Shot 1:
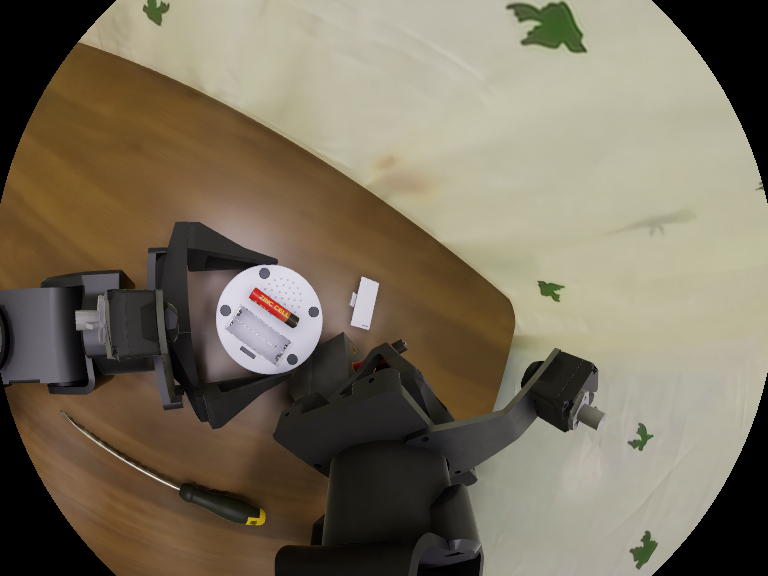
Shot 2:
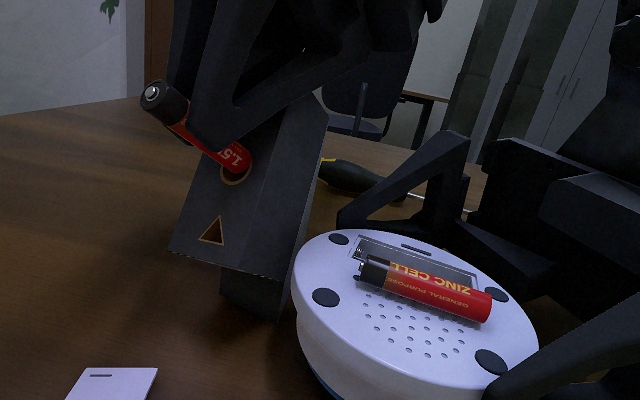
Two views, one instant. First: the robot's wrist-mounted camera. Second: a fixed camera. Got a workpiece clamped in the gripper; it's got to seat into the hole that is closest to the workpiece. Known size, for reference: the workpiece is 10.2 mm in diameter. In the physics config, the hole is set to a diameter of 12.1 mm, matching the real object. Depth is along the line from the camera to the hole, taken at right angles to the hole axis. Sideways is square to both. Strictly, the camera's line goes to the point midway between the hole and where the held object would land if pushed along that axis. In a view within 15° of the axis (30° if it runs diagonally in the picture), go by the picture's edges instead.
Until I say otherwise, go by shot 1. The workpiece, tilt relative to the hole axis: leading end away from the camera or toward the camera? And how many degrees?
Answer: away, 1 deg
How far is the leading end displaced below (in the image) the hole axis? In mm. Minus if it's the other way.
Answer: 0.2
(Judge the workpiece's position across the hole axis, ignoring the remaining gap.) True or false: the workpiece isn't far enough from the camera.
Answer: True
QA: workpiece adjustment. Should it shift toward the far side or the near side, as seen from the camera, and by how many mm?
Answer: Far side, 2.8 mm
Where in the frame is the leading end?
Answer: (356, 370)
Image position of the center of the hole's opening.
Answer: (357, 369)
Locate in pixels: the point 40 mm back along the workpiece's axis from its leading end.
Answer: (400, 346)
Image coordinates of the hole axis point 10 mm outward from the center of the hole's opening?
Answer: (367, 364)
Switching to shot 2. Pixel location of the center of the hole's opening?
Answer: (235, 167)
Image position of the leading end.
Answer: (240, 161)
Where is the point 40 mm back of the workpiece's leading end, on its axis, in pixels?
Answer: (161, 100)
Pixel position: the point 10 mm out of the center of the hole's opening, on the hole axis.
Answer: (219, 155)
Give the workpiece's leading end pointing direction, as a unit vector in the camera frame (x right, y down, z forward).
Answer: [0.37, 0.34, 0.86]
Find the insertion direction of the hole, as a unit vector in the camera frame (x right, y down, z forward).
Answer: [0.38, 0.33, 0.86]
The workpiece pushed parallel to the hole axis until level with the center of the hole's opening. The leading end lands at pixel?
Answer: (241, 162)
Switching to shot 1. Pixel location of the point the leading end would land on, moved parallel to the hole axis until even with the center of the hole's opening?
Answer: (356, 370)
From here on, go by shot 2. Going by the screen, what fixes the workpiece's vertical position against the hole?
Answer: Bring it lower
